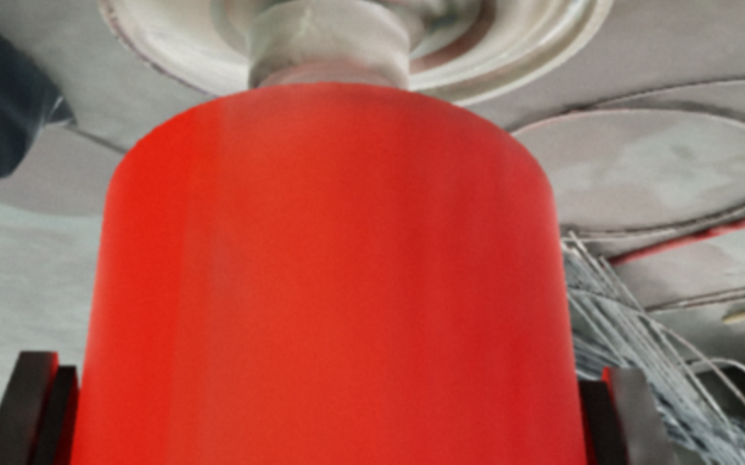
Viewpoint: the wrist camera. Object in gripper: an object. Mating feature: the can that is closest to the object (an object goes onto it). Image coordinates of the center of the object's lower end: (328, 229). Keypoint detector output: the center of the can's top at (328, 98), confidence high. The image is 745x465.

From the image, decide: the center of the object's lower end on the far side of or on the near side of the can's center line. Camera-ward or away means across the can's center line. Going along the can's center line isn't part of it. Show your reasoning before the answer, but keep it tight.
Leading end at (328, 229), can at (328, 98)
Gap along the axis ≈ 20.4 mm
Pushed straight on, it lands at (329, 85)
Its miss has a component of 13.4 px to the near side
Scale that way ≈ 3.42 px/mm
Offset = 13.4 / 3.42 = 3.9 mm
Final answer: Near side

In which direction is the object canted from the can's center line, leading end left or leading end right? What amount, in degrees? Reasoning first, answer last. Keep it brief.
Leading end at (328, 229)
20 mm back along its center line: (327, 372)
If it were straight, that would be at (327, 386)
The difference has a component of 0.5 px left
At about 8.54 px/mm, that's 0.5 / 8.54 = 0.1 mm
Its back end leans asin(0.1 / 20) = 0° that way
Final answer: 0°

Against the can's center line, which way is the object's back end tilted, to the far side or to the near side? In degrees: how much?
Near side, 13°

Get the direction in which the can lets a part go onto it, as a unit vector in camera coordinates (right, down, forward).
[0.03, -0.90, 0.44]

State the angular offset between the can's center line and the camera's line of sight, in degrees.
63°
